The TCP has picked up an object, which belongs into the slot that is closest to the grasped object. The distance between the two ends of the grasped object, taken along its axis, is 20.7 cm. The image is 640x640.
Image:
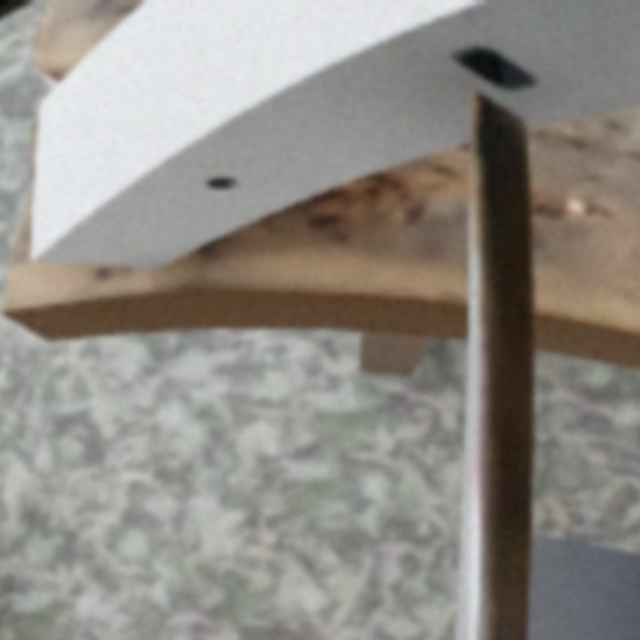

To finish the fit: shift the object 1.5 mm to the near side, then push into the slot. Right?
Not yet. That move goes the wrong way. Tilt the object's back end 9° to the far side, pivoting on its leading end. Move the object 1.5 mm to the far side. Then slide it straight in.
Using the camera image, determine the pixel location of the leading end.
(499, 106)
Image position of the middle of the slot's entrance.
(495, 69)
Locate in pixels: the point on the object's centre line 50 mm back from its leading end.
(499, 451)
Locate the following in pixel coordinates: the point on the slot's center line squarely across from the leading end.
(497, 111)
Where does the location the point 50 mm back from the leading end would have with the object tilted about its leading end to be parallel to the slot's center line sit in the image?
(500, 461)
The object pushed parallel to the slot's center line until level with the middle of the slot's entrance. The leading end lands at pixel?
(497, 63)
